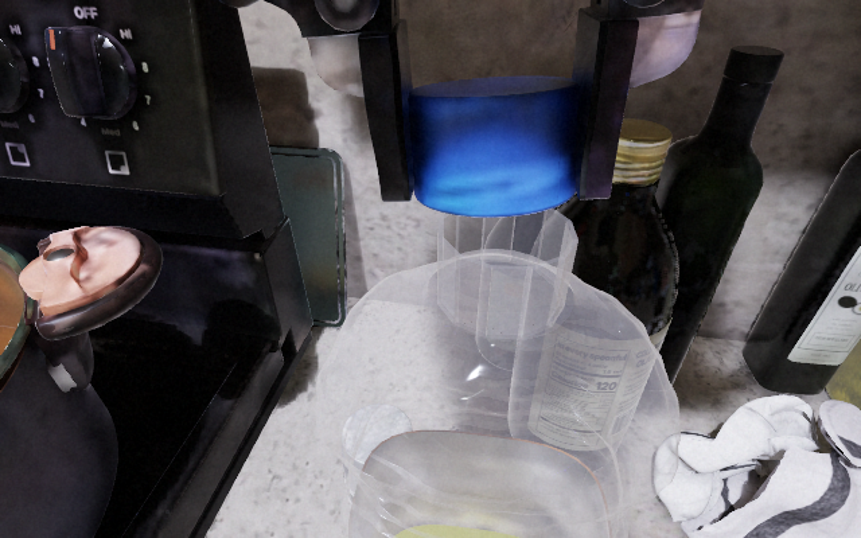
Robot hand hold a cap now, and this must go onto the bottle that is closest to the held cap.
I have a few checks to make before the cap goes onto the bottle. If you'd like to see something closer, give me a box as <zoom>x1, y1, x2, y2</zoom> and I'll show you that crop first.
<zoom>370, 30, 660, 320</zoom>
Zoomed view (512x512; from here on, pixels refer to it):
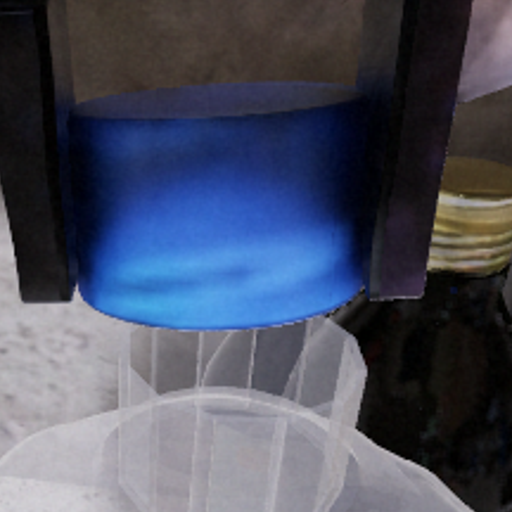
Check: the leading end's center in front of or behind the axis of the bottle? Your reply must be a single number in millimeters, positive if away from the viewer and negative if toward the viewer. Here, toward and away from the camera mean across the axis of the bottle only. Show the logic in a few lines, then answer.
Leading end at x=218, y=284, bottle at x=240, y=351
Gap along the axis ≈ 7.3 mm
Pushed straight on, it lands at x=214, y=326
Its miss has a component of 22.3 px away from the viewer
Scale that way ≈ 3.4 px/mm
Offset = 22.3 / 3.4 = 6.6 mm
Answer: 6.6
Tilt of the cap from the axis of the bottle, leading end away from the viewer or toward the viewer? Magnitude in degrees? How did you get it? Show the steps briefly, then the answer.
If it were straight, the cap would be seen about 63° from end-on
It's seen about 72° from end-on
Its tail end leans 72 - 63 = 9° away from the viewer, so its leading end points toward the viewer
Answer: 9° toward
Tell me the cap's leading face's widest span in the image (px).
285
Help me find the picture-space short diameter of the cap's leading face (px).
88
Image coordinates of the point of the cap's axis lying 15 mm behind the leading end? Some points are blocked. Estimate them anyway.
x=217, y=182
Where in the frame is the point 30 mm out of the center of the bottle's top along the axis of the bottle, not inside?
x=261, y=148
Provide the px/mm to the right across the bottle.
6.8
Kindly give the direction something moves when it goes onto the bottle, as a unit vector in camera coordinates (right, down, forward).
[0.00, 0.80, 0.60]
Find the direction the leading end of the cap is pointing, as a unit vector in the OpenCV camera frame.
[0.07, 0.89, 0.45]
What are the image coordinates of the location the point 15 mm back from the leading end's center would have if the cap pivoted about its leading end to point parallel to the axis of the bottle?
x=226, y=187
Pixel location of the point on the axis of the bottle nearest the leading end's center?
x=244, y=307
